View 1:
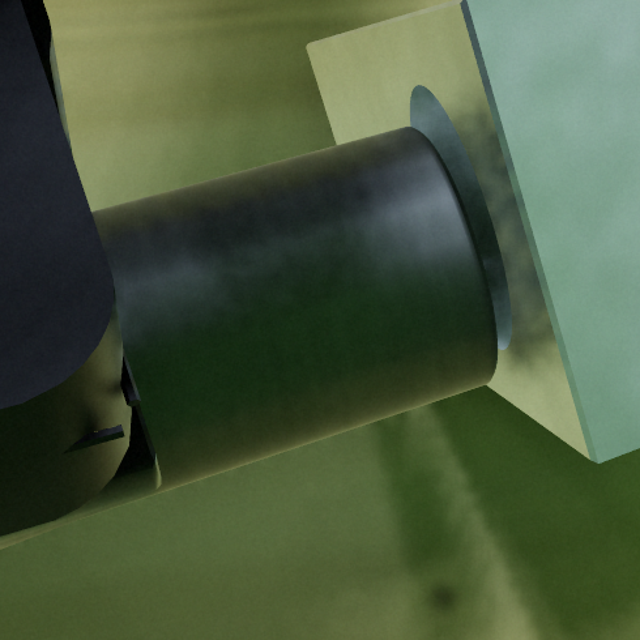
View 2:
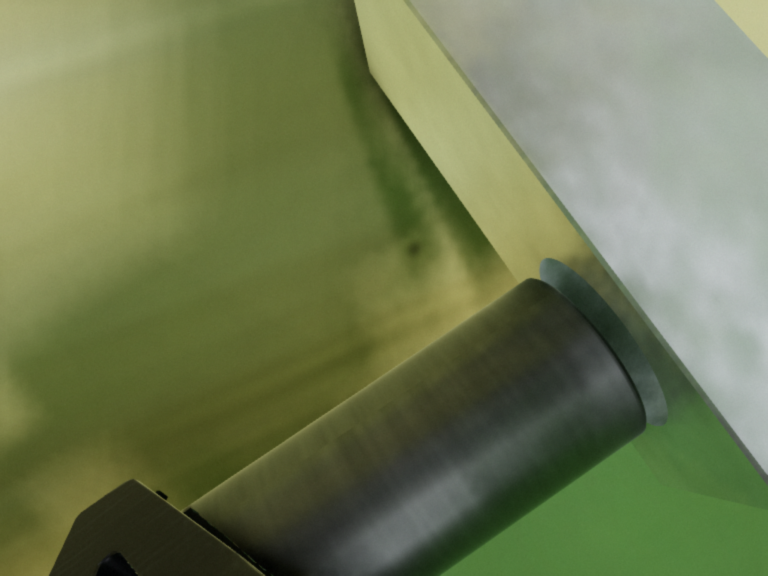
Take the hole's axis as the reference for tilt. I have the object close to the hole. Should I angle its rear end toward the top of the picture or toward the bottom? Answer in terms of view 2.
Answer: Top
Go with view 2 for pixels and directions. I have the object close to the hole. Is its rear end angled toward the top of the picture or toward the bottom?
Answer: Bottom
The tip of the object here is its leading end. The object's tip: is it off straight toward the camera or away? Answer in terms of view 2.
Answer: Away, by 1.7°.
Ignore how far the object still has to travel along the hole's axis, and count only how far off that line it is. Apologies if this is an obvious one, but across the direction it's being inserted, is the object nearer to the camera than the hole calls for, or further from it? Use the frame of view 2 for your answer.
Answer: further
